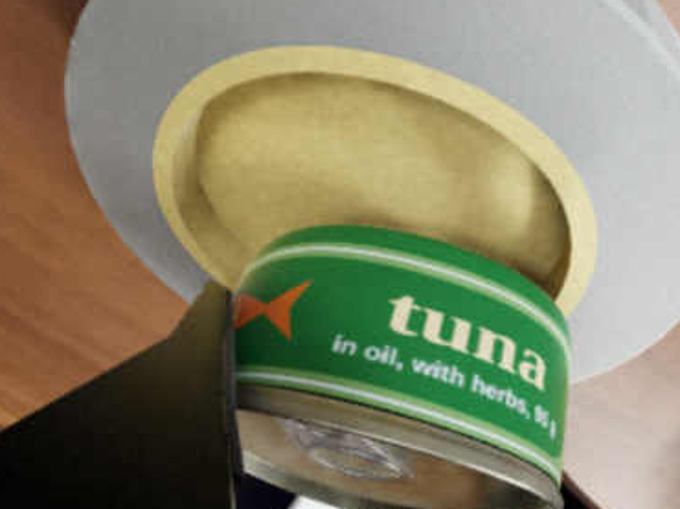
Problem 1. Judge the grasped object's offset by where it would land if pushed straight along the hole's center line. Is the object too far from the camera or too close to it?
Too far from the camera, by 22.1 mm.
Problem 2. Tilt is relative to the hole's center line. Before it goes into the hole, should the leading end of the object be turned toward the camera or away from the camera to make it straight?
away
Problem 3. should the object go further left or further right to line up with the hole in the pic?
further left
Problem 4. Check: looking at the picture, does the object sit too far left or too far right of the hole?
Too far right
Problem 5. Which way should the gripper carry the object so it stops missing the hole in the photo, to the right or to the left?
It should carry it to the left.
